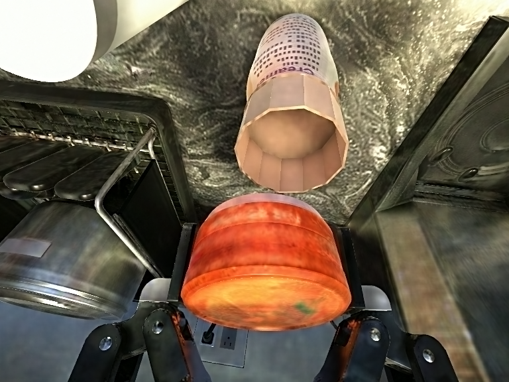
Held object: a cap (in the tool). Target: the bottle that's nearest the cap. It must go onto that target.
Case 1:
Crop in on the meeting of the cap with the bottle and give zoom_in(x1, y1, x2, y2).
zoom_in(130, 40, 440, 350)
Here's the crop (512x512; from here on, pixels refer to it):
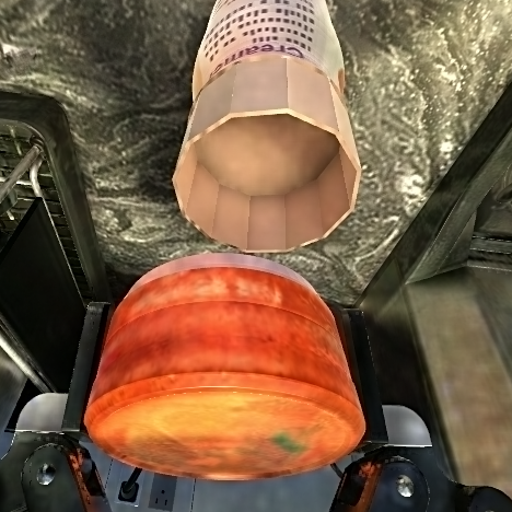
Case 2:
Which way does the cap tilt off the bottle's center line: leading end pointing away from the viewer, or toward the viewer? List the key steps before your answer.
If it were straight, the cap would be seen about 61° from end-on
It's seen about 56° from end-on
Its rear end leans 61 - 56 = 5° toward the viewer, so its leading end points away from the viewer
So: Away
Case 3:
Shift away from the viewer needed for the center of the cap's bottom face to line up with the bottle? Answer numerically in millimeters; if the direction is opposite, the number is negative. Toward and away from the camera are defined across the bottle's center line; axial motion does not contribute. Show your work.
Leading end at (221, 321), bottle at (262, 193)
Gap along the axis ≈ 39.1 mm
Pushed straight on, it lands at (230, 236)
Its miss has a component of 44.2 px away from the viewer
Scale that way ≈ 1.9 px/mm
Offset = 44.2 / 1.9 = 23.3 mm
So: -23.3
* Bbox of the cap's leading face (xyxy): [122, 252, 322, 368]
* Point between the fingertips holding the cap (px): (222, 296)
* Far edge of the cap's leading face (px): (221, 368)
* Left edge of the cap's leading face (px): (122, 320)
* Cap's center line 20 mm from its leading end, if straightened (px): (215, 380)
